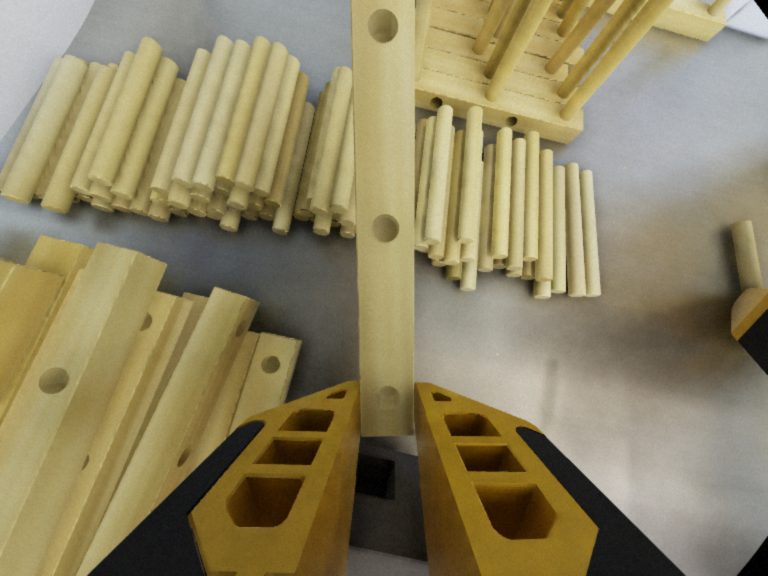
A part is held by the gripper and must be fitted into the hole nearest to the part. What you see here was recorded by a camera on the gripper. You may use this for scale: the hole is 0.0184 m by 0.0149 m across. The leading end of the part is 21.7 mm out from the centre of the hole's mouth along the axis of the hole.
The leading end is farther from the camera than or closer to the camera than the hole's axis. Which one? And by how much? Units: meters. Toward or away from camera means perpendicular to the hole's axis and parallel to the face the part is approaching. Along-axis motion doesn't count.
Farther, 0.0027 m

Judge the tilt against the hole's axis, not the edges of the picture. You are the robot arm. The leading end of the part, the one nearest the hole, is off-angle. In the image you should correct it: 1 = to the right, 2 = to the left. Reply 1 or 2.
2

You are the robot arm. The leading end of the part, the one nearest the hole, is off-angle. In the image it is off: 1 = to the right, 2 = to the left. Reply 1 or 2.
1

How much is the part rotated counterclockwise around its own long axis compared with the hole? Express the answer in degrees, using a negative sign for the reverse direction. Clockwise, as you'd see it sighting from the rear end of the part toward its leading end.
2.4

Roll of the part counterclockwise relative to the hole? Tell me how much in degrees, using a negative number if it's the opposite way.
2.4

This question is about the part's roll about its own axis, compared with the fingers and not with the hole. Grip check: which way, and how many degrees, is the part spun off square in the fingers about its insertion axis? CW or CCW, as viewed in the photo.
CCW 2.4°

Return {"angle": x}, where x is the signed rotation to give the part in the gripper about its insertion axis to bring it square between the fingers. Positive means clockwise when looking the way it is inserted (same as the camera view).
{"angle": 2.4}

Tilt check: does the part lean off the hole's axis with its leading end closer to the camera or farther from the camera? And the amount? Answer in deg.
Closer, 7.6°

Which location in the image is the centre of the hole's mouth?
[370, 474]

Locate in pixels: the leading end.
[386, 423]

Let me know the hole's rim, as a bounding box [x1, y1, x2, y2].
[342, 450, 394, 500]

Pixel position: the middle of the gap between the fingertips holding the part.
[387, 392]

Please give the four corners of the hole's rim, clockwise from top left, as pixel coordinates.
[349, 450], [394, 461], [394, 500], [342, 489]

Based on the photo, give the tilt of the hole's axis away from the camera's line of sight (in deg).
38.4°

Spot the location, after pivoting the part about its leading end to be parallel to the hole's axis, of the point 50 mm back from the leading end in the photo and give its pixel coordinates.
[429, 293]
